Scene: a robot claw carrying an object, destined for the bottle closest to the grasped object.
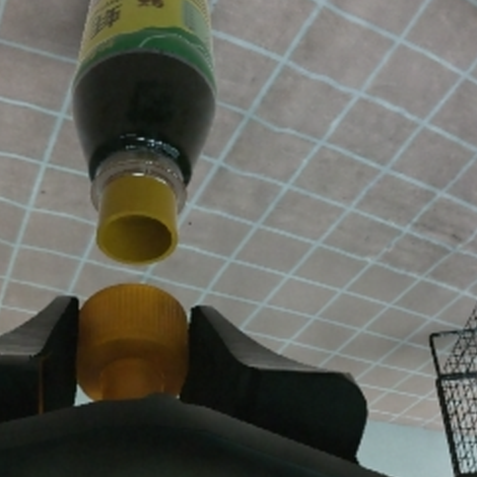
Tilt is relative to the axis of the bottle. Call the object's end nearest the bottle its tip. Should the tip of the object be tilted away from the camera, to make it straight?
No
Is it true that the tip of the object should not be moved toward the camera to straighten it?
No
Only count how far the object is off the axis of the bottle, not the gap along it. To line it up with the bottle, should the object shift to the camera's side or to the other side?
the camera's side
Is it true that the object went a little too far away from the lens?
Yes
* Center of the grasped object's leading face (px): (132, 324)
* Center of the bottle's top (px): (136, 239)
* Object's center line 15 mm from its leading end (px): (131, 364)
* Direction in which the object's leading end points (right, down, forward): [-0.03, -0.69, 0.72]
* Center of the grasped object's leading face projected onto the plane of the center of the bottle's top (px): (136, 242)
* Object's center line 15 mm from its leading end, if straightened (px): (130, 371)
